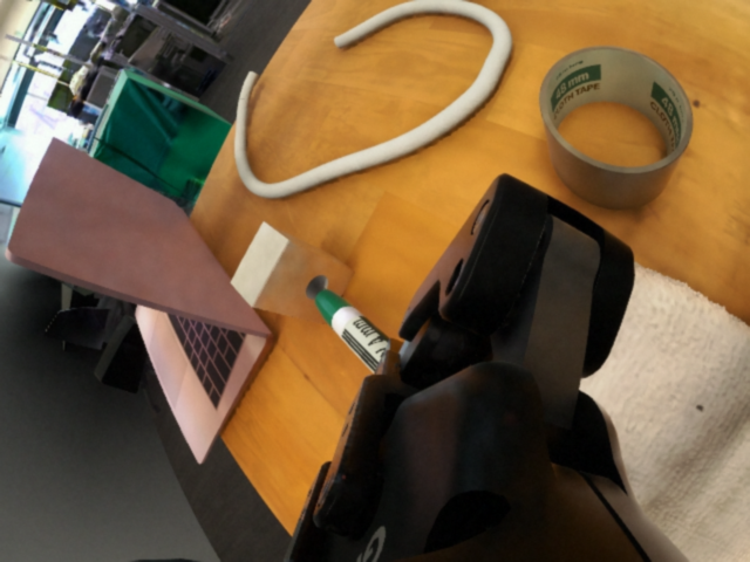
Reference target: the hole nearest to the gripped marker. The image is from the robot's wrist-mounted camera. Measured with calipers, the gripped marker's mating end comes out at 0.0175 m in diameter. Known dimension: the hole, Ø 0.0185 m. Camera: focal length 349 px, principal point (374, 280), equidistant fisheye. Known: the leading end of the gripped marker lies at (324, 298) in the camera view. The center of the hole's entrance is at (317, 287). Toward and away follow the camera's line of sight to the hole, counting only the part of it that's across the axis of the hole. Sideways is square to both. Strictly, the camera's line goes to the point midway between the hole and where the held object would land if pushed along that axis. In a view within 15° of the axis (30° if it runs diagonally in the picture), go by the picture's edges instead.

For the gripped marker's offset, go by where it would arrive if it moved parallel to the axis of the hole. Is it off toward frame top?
No

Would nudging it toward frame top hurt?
No

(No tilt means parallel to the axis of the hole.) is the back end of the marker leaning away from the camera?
no

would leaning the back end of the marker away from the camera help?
yes
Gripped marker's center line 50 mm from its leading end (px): (357, 334)
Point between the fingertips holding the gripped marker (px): (398, 373)
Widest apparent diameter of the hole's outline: 28 px
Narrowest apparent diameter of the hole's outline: 18 px
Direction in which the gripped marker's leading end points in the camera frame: [-0.47, -0.33, 0.82]
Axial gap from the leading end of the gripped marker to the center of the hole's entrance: 12.0 mm
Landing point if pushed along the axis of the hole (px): (313, 289)
